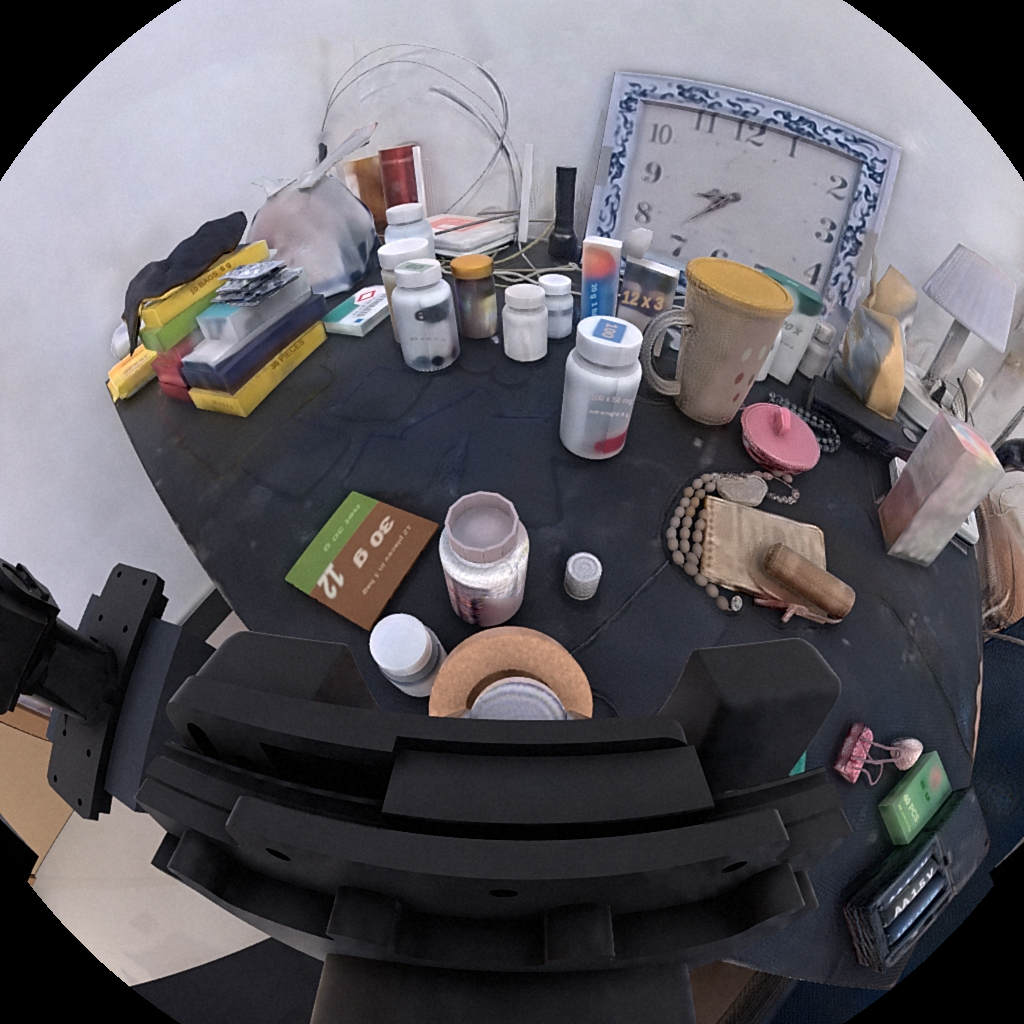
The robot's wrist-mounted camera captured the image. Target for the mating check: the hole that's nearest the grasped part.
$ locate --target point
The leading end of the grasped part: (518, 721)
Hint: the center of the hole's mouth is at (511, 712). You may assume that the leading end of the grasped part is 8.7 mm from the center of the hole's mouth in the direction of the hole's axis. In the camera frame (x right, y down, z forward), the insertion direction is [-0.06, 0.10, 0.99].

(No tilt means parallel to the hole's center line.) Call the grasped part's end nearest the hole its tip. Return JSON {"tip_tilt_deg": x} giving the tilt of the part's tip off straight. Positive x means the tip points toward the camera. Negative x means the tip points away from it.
{"tip_tilt_deg": -9}
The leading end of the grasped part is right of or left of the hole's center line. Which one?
right
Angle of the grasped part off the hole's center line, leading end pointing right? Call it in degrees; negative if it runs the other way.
4
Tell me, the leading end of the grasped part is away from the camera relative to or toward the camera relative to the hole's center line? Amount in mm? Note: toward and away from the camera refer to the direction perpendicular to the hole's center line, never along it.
away, 0.6 mm
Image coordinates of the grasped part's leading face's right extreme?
(564, 713)
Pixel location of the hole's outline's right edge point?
(558, 704)
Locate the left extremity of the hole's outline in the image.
(465, 719)
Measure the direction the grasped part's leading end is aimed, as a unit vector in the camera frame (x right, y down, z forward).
[0.03, 0.24, 0.97]
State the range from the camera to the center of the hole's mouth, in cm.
18.0 cm
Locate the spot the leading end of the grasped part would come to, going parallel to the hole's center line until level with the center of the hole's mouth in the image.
(516, 713)
